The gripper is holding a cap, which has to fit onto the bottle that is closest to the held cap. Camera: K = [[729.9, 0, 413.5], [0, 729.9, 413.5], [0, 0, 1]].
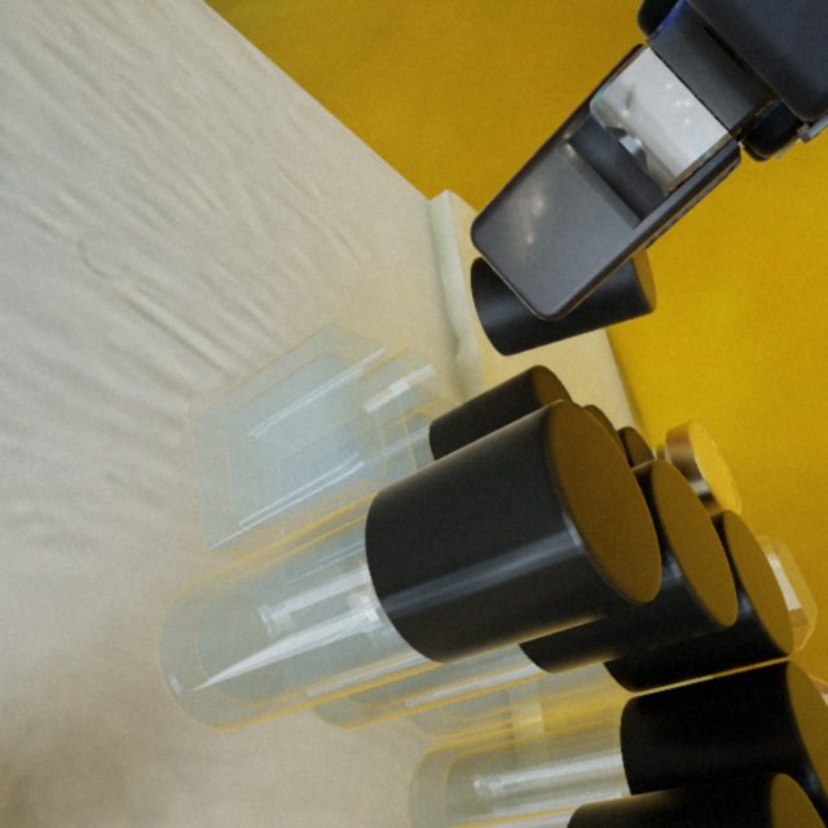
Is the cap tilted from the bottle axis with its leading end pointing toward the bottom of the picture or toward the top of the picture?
up
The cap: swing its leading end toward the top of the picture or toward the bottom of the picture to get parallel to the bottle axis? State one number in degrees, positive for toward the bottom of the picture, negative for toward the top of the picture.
11.9
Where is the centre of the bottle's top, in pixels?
(420, 375)
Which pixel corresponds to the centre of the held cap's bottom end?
(494, 306)
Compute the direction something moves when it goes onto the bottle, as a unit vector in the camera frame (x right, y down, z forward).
[-0.75, 0.41, 0.51]
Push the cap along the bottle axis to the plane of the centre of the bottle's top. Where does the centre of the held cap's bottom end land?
(412, 356)
